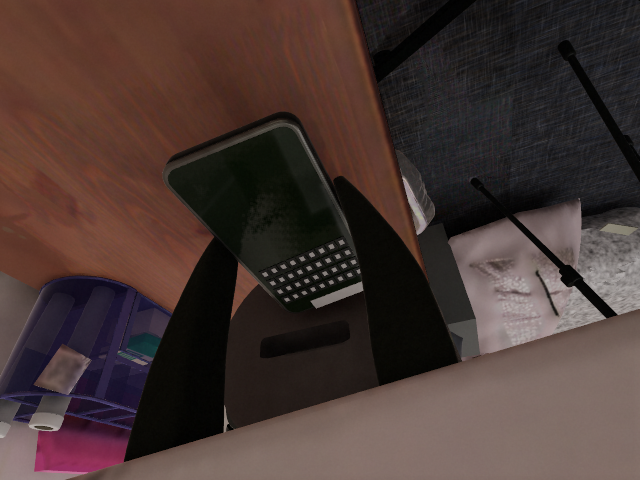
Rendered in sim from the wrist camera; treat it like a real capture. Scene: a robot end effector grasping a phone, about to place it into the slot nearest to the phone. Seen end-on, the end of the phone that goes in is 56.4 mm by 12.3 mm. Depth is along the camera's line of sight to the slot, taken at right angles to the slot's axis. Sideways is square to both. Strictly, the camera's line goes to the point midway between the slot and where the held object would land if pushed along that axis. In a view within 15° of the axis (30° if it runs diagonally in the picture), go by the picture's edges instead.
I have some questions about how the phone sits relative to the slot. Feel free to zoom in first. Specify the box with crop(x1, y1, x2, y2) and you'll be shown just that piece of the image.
crop(110, 40, 470, 400)
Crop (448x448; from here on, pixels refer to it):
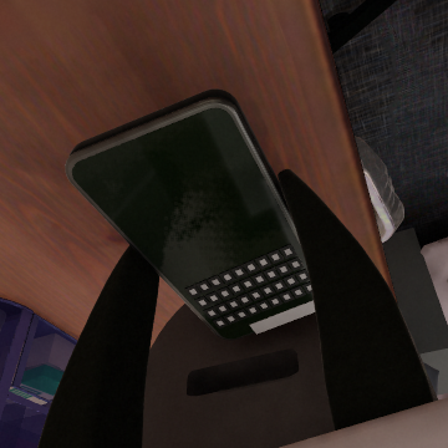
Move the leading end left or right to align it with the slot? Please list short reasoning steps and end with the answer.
Leading end at [280, 316], slot at [240, 373]
Gap along the axis ≈ 18.5 mm
Pushed straight in, it lands at [293, 334]
Its miss has a component of 65.2 px right
Scale that way ≈ 2.13 px/mm
Offset = 65.2 / 2.13 = 30.6 mm
Answer: Left
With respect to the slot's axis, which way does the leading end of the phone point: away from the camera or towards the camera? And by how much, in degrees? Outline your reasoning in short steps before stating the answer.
Leading end at [280, 316]
50 mm back along its center line: [222, 240]
If it were straight, that would be at [231, 254]
The difference has a component of 19.0 px away from the camera
At about 1.91 px/mm, that's 19.0 / 1.91 = 9.9 mm
Its back end leans asin(9.9 / 50) = 11° that way, so its leading end points towards the camera
Answer: 11° towards
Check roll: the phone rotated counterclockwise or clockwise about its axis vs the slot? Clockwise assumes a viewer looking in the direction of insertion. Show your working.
Across its leading end, its midline runs from [233, 335] to [329, 297]
Matched to the slot, that would run from [233, 331] to [329, 301]
So it's rolled about 6° counterclockwise
Answer: Counterclockwise
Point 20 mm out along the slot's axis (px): [221, 356]
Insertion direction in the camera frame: [0.38, 0.56, 0.74]
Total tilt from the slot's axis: 12°
